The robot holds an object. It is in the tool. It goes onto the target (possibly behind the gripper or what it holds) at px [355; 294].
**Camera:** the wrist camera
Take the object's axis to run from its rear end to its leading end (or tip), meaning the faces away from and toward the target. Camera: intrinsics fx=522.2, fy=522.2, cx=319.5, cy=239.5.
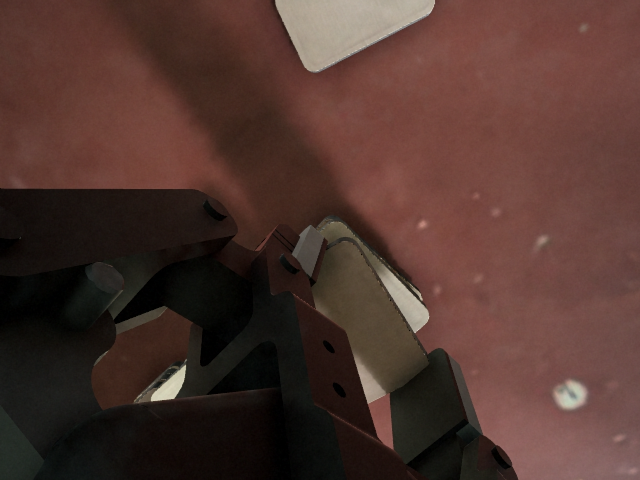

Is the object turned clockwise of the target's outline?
Yes.

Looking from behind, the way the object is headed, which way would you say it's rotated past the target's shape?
Clockwise.

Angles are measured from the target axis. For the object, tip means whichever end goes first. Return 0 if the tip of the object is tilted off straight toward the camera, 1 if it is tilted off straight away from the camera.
0

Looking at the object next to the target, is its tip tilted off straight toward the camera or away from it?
Its tip is tilted off toward the camera.

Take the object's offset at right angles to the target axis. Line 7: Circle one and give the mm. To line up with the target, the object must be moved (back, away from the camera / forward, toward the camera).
Forward, toward the camera, 0.8 mm

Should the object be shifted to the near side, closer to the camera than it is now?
Yes

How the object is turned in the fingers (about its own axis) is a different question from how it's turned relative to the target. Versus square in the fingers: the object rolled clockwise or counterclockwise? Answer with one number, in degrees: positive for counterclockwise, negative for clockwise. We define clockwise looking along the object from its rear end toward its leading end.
-14

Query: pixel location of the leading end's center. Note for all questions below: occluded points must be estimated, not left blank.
(351, 321)

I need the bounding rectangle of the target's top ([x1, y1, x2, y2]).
[275, 215, 435, 369]

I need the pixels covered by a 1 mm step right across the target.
2.9

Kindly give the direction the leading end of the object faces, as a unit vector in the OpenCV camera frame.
[0.09, -0.27, 0.96]

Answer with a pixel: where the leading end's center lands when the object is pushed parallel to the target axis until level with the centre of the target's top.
(353, 297)
